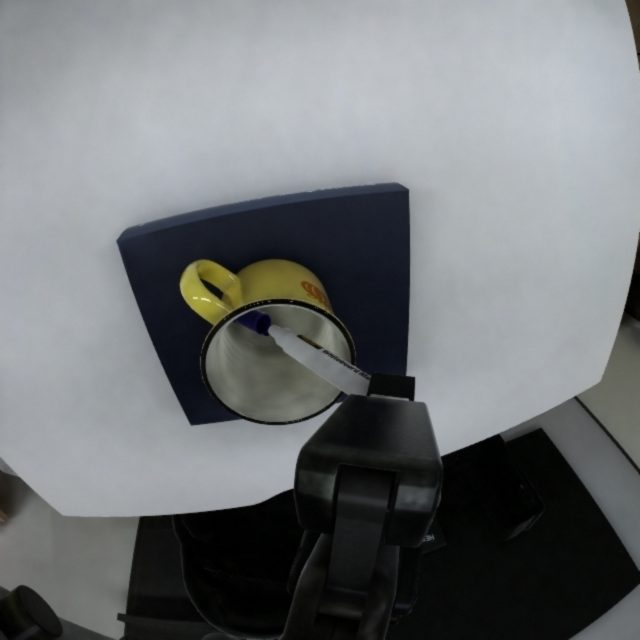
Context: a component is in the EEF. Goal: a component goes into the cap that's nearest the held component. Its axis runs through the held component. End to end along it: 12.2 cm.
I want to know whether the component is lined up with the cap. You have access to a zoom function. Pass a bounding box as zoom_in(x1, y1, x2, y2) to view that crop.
zoom_in(220, 280, 320, 380)
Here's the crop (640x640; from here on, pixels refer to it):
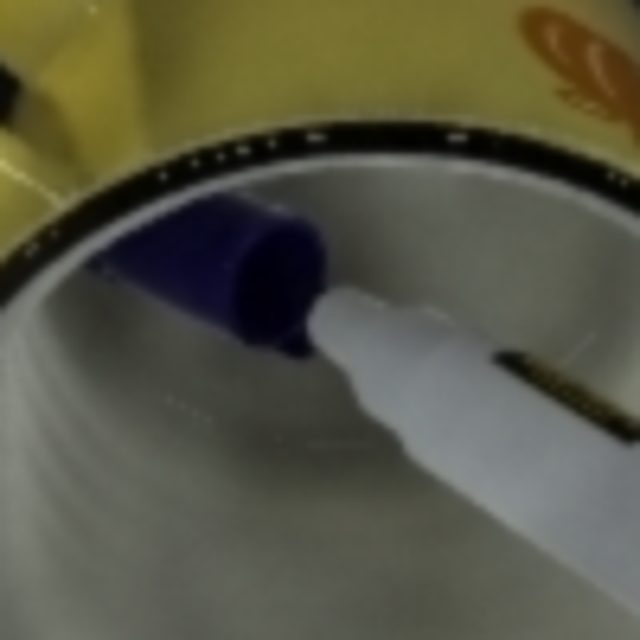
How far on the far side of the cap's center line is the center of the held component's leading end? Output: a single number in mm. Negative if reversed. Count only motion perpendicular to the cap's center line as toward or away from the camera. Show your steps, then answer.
Leading end at (295, 291), cap at (277, 282)
Gap along the axis ≈ 7.4 mm
Pushed straight in, it lands at (250, 271)
Its miss has a component of 29.1 px to the near side
Scale that way ≈ 6.18 px/mm
Offset = 29.1 / 6.18 = 4.7 mm
So: -4.7
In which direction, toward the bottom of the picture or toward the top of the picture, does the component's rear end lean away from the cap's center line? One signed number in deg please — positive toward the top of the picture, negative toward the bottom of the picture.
-6
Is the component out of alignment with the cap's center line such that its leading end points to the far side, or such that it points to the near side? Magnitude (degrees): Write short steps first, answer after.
If it were straight, the component would be seen about 48° from end-on
It's seen about 42° from end-on
Its rear end leans 48 - 42 = 6° to the near side, so its leading end points to the far side
So: far side, 6 deg
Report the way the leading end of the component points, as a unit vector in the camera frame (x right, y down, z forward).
[-0.67, -0.36, 0.65]
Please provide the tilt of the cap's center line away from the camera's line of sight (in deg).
47 deg
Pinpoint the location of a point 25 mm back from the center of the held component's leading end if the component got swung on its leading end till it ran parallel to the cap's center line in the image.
(463, 365)
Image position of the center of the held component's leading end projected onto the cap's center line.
(322, 302)
